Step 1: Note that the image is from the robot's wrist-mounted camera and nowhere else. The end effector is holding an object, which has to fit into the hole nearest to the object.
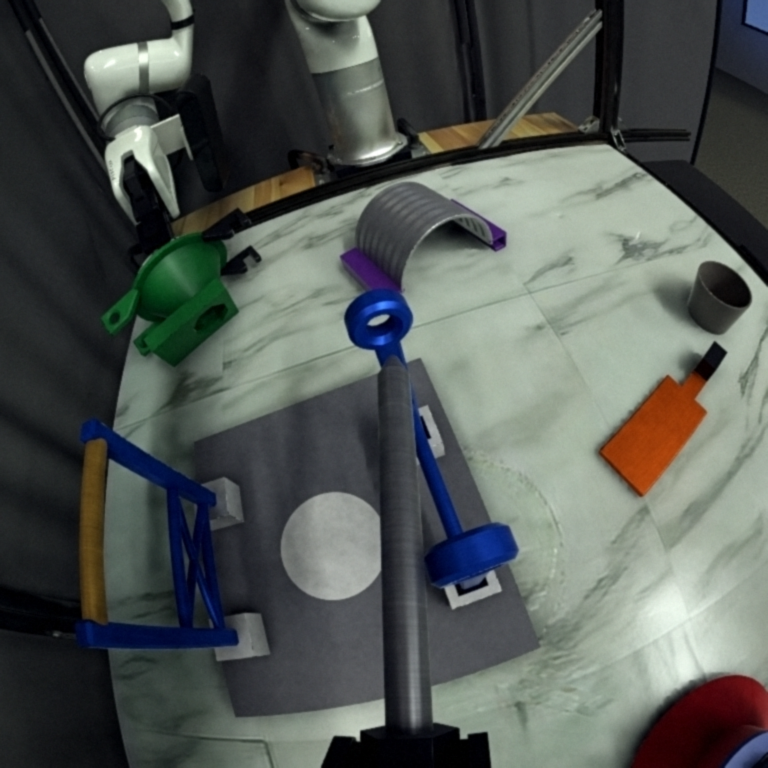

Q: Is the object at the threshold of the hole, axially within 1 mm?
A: no
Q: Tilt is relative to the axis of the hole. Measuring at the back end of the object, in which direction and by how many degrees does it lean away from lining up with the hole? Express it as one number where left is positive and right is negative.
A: +13°
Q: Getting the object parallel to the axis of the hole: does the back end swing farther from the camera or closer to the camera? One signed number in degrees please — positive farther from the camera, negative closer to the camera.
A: 8
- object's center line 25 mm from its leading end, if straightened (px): [413, 411]
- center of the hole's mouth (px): [382, 330]
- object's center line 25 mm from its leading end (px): [395, 411]
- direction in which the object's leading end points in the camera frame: [-0.02, -0.77, 0.64]
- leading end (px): [392, 358]
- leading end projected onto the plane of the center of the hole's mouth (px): [381, 330]
